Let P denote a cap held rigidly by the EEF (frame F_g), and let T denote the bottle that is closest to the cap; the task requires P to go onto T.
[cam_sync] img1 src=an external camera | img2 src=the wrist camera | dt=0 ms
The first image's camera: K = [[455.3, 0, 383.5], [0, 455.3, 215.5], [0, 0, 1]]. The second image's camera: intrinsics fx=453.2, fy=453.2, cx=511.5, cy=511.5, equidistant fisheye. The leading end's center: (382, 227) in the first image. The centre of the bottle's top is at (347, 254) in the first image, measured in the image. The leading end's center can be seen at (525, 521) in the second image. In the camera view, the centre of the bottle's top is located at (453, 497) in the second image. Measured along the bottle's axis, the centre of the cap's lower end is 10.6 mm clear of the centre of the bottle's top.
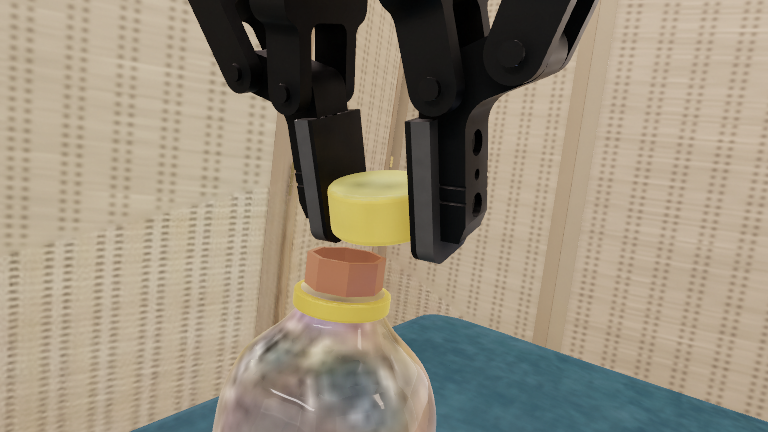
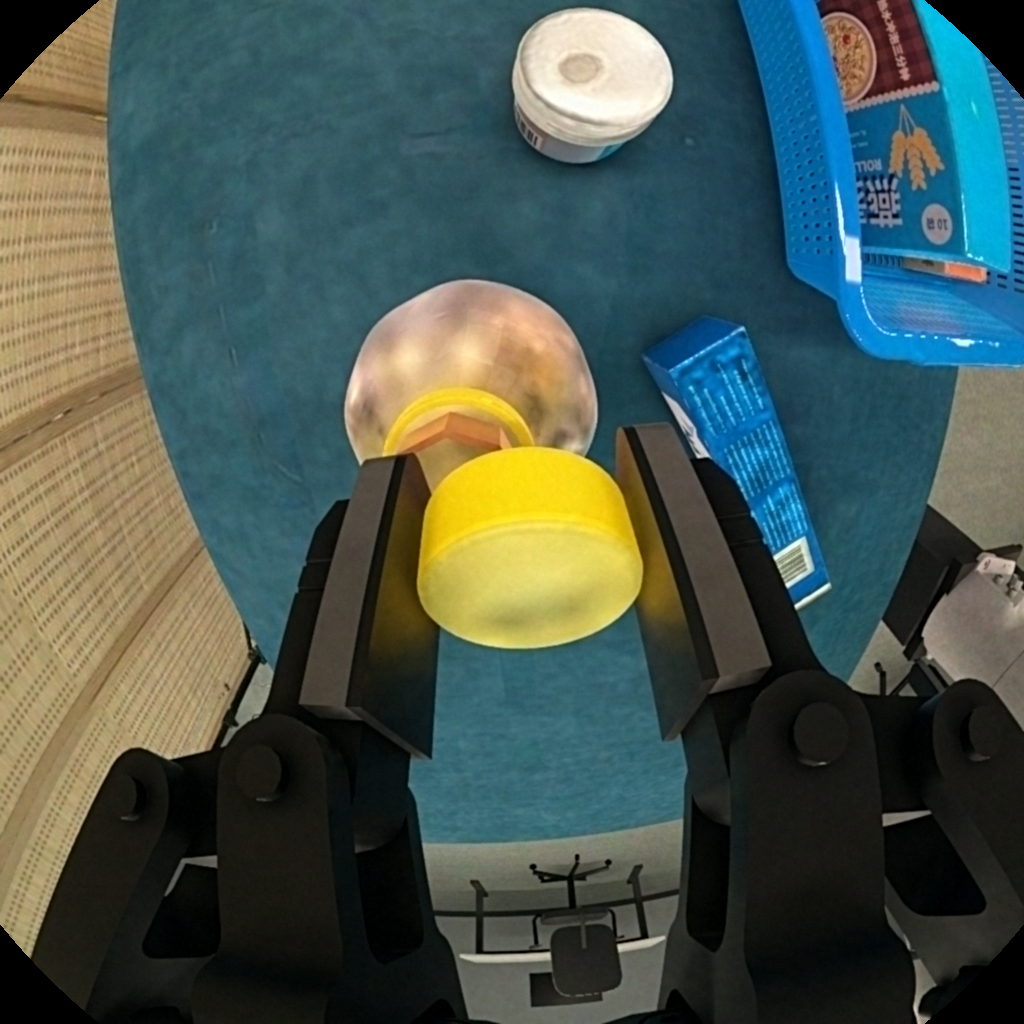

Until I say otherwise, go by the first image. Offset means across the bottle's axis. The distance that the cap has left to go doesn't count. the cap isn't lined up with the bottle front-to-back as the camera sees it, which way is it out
forward, toward the camera
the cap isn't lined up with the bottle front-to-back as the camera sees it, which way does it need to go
back, away from the camera
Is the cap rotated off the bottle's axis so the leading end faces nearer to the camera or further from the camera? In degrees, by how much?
13 degrees further
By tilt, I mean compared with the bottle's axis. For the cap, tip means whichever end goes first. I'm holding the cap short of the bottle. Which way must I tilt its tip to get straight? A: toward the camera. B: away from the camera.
A
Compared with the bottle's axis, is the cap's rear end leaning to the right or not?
no
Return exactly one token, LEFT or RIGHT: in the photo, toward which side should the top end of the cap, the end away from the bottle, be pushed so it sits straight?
RIGHT
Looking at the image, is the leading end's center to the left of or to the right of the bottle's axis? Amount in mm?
9 mm right
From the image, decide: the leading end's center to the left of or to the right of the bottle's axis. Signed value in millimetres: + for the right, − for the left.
+9
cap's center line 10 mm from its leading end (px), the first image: (380, 194)
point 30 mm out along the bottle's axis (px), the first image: (358, 156)
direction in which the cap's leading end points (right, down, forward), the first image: [0.05, 0.94, 0.34]
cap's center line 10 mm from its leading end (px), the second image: (530, 577)
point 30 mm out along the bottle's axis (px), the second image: (432, 620)
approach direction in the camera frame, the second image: [-0.03, -0.49, 0.87]
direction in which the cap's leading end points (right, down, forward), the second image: [-0.05, -0.72, 0.69]
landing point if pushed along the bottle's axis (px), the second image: (521, 489)
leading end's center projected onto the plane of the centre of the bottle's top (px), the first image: (377, 263)
